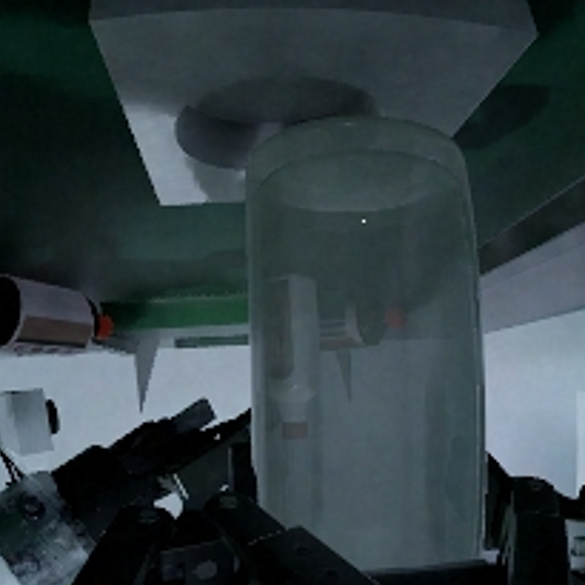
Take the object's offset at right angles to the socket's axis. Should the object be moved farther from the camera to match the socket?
Yes
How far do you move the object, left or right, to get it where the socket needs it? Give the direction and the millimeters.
22 mm left
